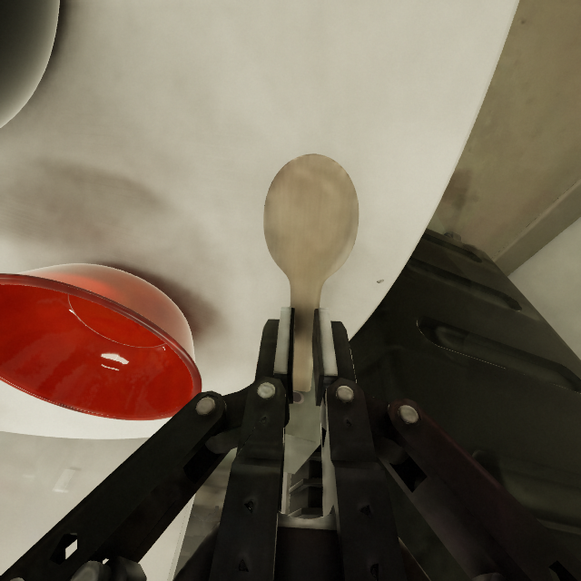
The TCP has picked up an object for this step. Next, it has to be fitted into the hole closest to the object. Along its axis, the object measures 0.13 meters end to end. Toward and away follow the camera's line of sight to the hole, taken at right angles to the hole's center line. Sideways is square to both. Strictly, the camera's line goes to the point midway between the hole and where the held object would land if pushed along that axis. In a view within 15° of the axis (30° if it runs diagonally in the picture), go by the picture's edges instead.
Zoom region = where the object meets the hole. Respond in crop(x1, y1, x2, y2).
crop(250, 330, 350, 430)
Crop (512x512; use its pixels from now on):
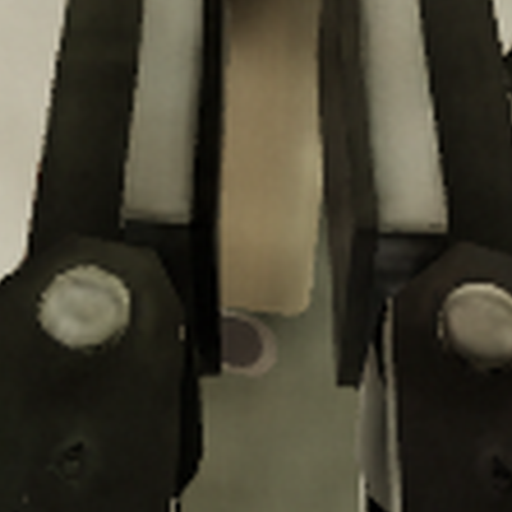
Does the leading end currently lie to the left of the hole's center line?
no
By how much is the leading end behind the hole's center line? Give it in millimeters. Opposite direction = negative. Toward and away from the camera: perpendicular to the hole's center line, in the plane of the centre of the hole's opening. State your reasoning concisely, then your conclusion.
Leading end at (251, 297), hole at (201, 332)
Gap along the axis ≈ 2.0 mm
Pushed straight in, it lands at (246, 305)
Its miss has a component of 46.6 px away from the viewer
Scale that way ≈ 7.58 px/mm
Offset = 46.6 / 7.58 = 6.1 mm
Answer: 6.1
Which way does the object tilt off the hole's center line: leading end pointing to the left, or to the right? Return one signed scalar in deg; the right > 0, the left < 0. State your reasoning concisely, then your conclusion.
Leading end at (251, 297)
30 mm back along its center line: (260, 143)
If it were straight, that would be at (326, 154)
The difference has a component of 63.3 px to the left
At about 9.62 px/mm, that's 63.3 / 9.62 = 6.6 mm
Its tail end leans asin(6.6 / 30) = 13° that way, so its leading end points to the right
Answer: 13
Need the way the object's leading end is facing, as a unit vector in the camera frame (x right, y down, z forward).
[-0.01, 0.77, 0.63]
